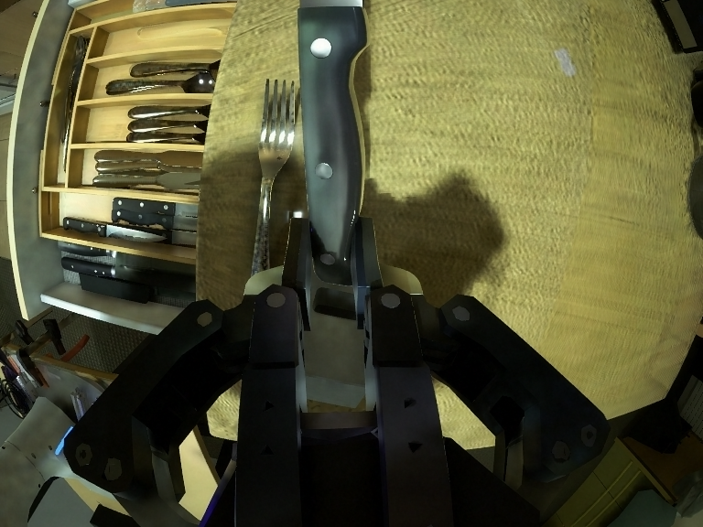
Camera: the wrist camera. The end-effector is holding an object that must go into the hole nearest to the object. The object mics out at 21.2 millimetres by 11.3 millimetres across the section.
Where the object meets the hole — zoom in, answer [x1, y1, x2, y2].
[200, 100, 440, 340]
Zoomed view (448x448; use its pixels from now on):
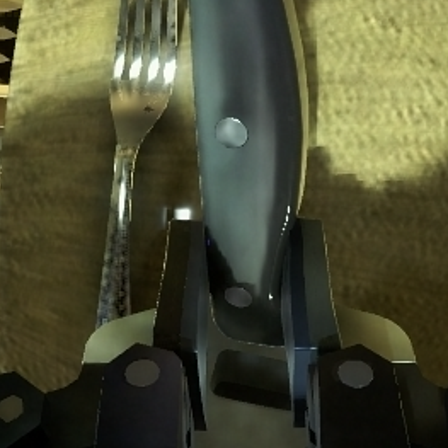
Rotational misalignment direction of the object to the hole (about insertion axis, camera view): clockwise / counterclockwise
clockwise
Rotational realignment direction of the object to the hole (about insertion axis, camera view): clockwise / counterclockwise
counterclockwise
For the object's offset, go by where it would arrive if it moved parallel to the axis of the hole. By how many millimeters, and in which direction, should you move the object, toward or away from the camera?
2.0 mm toward the camera
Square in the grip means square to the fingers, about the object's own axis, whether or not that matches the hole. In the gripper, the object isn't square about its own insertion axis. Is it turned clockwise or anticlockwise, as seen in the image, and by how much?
clockwise, 13.8°
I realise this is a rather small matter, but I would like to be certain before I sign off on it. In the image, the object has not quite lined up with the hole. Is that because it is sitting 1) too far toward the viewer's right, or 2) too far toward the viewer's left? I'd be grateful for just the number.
2
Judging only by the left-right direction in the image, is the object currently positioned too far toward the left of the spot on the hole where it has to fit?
Yes
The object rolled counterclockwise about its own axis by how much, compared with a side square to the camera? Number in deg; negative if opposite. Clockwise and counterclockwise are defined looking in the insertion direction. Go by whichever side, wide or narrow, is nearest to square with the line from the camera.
-13.1
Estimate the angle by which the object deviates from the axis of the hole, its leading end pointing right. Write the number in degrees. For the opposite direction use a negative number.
8.2
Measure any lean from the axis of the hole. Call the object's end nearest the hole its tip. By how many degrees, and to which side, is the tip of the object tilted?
8.2° to the right
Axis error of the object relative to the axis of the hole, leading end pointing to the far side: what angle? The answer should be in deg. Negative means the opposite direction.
-4.0
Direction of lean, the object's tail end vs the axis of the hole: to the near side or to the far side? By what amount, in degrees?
4.0 deg to the far side
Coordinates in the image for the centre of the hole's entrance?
(260, 380)
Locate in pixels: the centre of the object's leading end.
(260, 332)
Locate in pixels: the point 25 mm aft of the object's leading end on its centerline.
(258, 251)
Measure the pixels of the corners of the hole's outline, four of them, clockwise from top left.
(219, 346), (311, 366), (304, 414), (206, 394)
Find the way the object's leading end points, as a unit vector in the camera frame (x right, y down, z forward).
[-0.01, 0.71, 0.70]
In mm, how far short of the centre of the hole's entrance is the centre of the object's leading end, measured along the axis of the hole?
17.6 mm
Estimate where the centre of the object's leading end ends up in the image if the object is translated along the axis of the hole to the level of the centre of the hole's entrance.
(253, 372)
